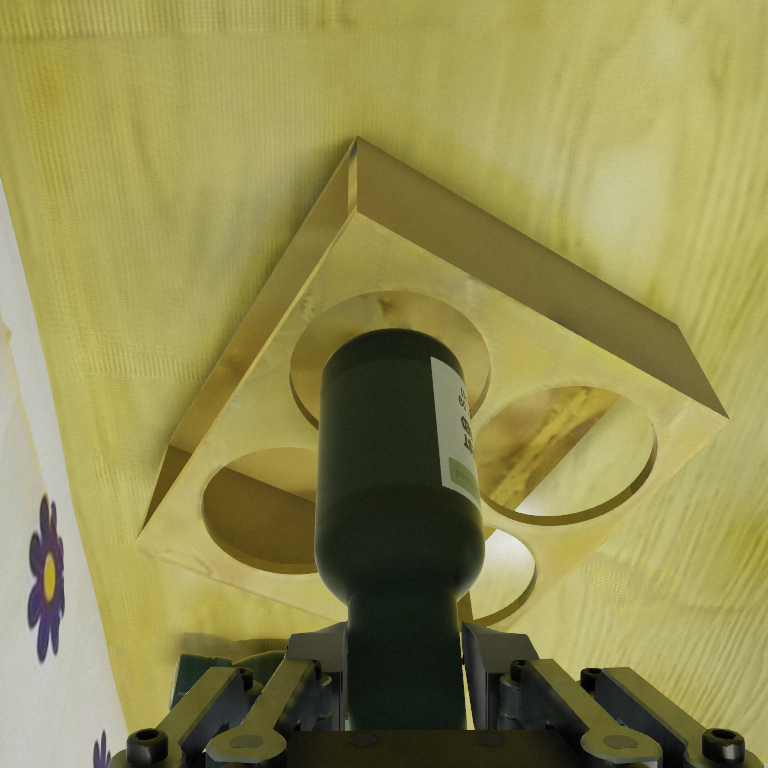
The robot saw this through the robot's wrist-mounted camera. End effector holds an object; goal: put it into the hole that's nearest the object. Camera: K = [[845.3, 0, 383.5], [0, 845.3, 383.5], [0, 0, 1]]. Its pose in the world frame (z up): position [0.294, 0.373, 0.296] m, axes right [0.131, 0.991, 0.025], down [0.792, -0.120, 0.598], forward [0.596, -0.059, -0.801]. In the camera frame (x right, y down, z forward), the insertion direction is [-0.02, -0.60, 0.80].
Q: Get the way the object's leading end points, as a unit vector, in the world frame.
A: [-0.16, 0.02, -0.99]
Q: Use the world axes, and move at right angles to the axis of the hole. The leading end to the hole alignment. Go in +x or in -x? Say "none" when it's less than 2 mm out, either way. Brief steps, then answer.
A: Move right ≈ -0.6 mm, along [0.08, 1.00, 0.00]
Move away from the camera ≈ 7.3 mm, along [1.00, -0.08, 0.00]
x: -0.6 × 0.08 + 7.3 × 1.0 = 7.3 mm
Answer: +x
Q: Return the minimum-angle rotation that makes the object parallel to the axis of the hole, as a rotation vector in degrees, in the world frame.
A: [-1, -9, 0]
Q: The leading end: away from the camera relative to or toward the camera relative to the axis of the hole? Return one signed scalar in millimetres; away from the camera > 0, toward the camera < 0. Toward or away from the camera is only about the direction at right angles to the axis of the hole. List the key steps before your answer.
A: Leading end at (392, 373), hole at (390, 377)
Gap along the axis ≈ 7.4 mm
Pushed straight in, it lands at (391, 360)
Its miss has a component of 17.4 px toward the camera
Scale that way ≈ 2.39 px/mm
Offset = 17.4 / 2.39 = 7.3 mm
Answer: -7.3
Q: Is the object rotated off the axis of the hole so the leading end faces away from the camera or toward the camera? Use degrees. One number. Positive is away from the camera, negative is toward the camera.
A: -9
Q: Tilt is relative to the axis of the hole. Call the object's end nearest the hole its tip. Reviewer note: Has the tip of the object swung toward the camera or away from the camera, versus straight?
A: The tip has swung 9° toward the camera.
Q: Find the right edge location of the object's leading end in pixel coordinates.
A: (457, 370)
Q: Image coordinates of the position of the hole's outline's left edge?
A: (289, 383)
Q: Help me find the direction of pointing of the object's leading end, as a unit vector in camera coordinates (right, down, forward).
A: [-0.02, -0.72, 0.69]
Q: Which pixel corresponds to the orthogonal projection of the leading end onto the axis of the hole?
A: (391, 391)
